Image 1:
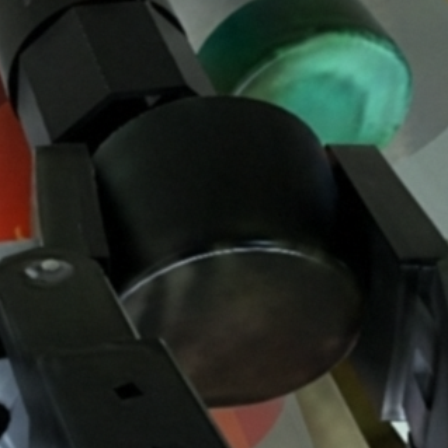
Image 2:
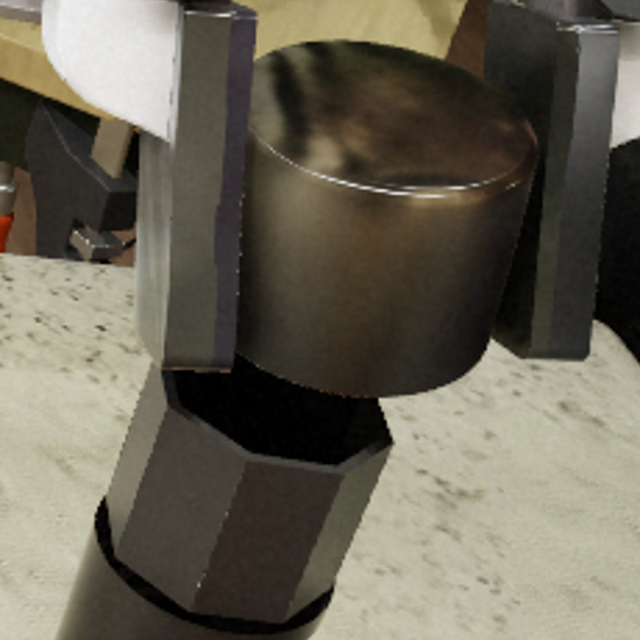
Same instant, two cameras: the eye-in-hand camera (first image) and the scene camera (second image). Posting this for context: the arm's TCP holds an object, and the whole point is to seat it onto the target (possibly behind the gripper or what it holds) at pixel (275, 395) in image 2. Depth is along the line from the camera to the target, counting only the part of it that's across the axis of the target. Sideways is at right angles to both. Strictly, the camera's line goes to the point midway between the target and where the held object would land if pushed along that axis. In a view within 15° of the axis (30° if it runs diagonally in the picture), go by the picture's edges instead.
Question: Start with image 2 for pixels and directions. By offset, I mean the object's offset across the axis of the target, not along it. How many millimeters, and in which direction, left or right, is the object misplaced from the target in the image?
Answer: 3.7 mm, right
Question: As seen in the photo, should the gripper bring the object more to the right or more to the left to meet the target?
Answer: It should bring it more to the left.
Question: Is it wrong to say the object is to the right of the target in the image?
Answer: No
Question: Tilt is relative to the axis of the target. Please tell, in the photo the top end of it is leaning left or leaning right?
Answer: left
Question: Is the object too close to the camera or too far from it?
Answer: Too far
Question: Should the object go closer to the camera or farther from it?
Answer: Closer
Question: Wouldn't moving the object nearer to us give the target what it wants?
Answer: Yes
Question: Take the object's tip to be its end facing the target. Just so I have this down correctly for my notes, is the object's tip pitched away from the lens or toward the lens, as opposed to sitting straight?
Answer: Away
